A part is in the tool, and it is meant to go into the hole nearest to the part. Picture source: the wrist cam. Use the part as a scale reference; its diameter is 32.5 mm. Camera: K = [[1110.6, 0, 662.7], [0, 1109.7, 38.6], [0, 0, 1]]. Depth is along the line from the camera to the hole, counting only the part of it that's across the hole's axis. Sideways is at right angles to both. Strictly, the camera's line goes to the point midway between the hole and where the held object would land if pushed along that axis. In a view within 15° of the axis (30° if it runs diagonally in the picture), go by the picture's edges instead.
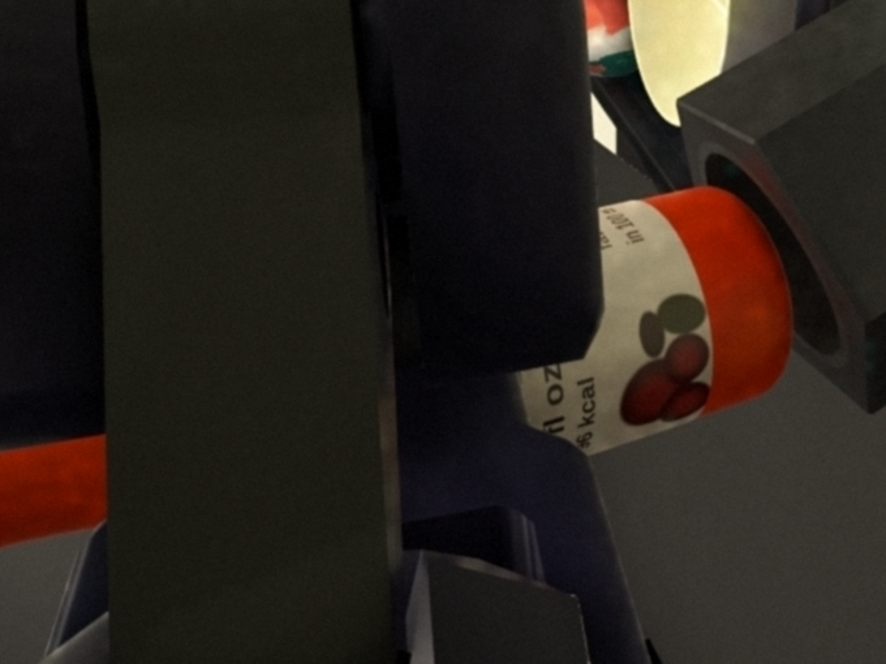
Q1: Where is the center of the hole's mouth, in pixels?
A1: (768,253)
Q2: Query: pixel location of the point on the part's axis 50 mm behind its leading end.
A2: (419,373)
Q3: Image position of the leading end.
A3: (741,285)
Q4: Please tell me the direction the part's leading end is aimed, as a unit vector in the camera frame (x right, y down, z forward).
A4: [0.88, -0.13, 0.46]
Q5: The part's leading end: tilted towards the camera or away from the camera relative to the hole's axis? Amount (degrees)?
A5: away, 17.6°
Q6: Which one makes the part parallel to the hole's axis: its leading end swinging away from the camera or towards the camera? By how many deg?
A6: towards, 17.6°
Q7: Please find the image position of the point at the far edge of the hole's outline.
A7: (746,268)
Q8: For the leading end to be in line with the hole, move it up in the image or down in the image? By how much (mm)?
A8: up, 1.8 mm
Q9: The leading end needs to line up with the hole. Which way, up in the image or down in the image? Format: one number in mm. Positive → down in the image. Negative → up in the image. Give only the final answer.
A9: -1.8
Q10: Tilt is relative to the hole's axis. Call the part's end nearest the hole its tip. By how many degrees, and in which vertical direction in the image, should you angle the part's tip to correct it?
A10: 14.6° up
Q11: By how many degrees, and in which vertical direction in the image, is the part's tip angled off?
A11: 14.6° down
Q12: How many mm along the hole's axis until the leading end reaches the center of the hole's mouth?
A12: 6.2 mm
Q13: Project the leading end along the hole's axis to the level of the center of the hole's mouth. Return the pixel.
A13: (775,263)
